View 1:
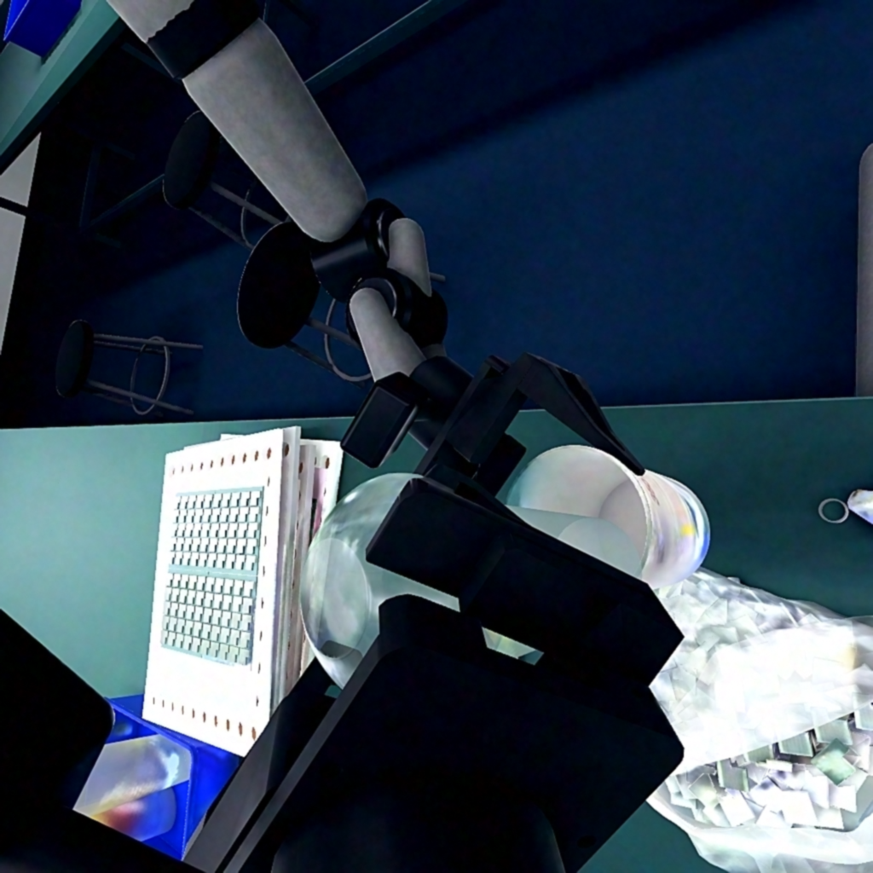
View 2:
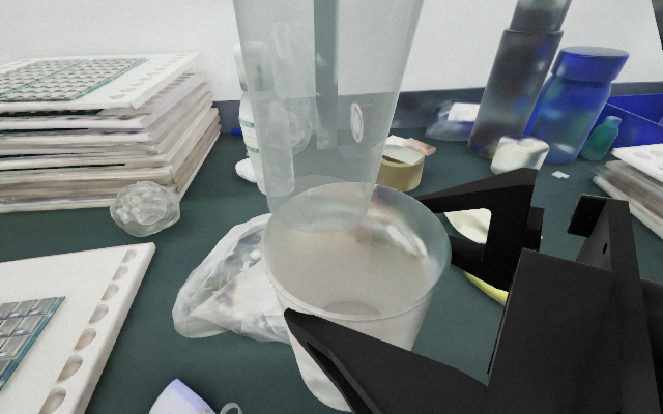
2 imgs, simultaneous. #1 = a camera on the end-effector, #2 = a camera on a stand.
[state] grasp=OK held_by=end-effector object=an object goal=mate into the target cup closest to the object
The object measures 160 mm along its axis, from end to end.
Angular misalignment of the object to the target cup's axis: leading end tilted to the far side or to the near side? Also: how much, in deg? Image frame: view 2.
2 deg to the near side
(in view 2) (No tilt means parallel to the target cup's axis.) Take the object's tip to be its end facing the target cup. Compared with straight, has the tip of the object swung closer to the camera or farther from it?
closer
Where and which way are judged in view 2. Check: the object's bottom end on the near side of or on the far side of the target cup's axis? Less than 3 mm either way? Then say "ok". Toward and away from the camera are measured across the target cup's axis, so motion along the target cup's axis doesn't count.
Far side
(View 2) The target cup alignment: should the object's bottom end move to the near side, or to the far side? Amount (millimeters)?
20.8 mm to the near side
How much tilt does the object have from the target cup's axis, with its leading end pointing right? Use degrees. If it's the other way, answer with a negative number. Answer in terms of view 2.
-6
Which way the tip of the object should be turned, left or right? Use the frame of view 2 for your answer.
It should be turned to the right.
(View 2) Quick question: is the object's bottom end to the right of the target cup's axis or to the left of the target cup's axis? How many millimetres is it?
16.9 mm left
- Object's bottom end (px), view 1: [593, 568]
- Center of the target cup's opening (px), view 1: [569, 525]
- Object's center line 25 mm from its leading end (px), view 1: [566, 571]
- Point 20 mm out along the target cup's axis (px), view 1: [551, 524]
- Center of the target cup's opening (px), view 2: [353, 233]
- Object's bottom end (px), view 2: [318, 200]
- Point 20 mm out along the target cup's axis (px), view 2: [354, 199]
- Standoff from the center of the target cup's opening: 4.3 mm
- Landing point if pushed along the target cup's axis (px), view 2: [319, 206]
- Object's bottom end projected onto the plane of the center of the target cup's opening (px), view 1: [597, 568]
